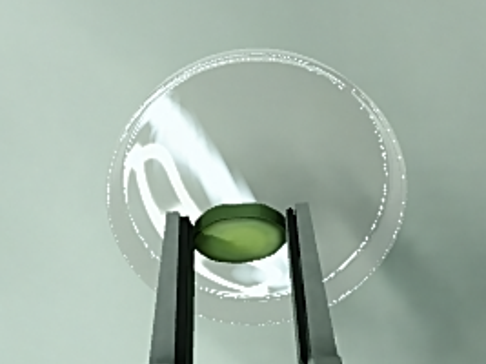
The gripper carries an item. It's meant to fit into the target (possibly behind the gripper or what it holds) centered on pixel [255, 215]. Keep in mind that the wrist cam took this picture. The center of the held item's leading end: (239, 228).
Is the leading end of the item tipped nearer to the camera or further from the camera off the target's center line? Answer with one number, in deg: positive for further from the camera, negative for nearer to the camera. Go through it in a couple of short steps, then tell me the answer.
If it were straight, the item would be seen about 30° from end-on
It's seen about 58° from end-on
Its rear end leans 58 - 30 = 28° further from the camera, so its leading end points nearer to the camera
So: -28
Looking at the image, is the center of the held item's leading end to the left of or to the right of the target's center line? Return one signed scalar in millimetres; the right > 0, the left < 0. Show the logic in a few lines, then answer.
Leading end at (239, 228), target at (255, 215)
Gap along the axis ≈ 7.6 mm
Pushed straight in, it lands at (239, 218)
Its miss has a component of 15.6 px to the left
Scale that way ≈ 2.81 px/mm
Offset = 15.6 / 2.81 = 5.6 mm
So: -5.6
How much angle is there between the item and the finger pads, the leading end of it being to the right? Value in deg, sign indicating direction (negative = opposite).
0
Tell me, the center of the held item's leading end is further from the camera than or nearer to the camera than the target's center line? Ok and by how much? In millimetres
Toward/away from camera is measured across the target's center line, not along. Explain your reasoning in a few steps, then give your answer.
Leading end at (239, 228), target at (255, 215)
Gap along the axis ≈ 7.6 mm
Pushed straight in, it lands at (239, 218)
Its miss has a component of 1.8 px further from the camera
Scale that way ≈ 2.48 px/mm
Offset = 1.8 / 2.48 = 0.7 mm
So: Further, 0.7 mm
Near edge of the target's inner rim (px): (252, 60)
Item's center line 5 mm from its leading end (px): (240, 241)
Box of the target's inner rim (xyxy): [110, 62, 401, 322]
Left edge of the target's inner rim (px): (112, 220)
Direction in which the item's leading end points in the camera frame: [-0.03, -0.85, 0.52]
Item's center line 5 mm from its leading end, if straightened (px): (239, 236)
